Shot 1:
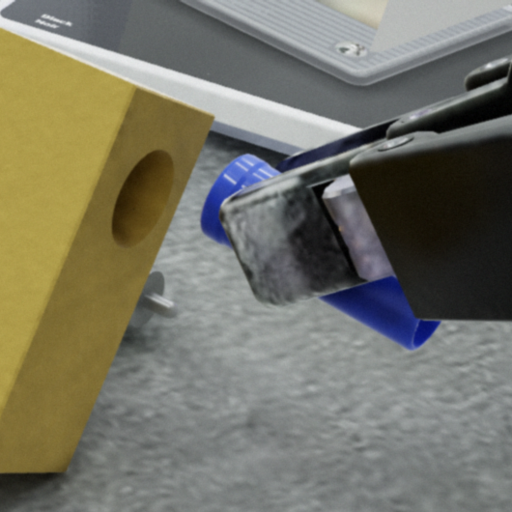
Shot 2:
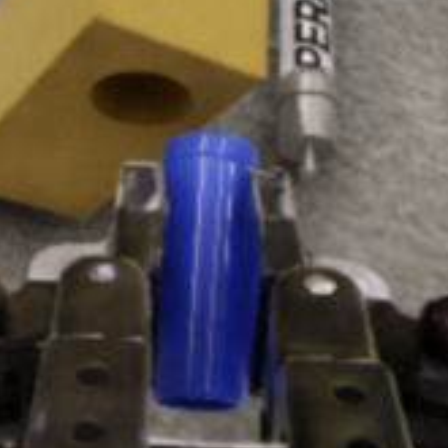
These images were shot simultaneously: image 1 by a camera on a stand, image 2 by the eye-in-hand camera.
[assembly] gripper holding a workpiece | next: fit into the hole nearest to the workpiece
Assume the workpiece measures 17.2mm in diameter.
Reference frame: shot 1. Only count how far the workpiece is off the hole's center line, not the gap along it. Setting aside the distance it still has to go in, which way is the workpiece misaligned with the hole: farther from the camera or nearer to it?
Farther
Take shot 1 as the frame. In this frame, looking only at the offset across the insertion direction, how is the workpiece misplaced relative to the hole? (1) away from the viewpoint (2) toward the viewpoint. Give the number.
1
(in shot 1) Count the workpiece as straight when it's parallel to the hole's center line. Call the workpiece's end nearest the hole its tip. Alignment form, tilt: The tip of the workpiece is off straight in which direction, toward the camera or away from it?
The tip is off straight by 4° toward the camera.
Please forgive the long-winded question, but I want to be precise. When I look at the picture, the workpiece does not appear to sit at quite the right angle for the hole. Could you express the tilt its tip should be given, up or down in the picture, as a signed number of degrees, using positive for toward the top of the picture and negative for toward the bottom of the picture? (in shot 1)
-5°
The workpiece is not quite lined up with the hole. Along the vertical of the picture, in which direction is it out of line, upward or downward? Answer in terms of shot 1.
Upward
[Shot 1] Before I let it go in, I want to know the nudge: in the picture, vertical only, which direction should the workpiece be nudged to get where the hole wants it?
Down
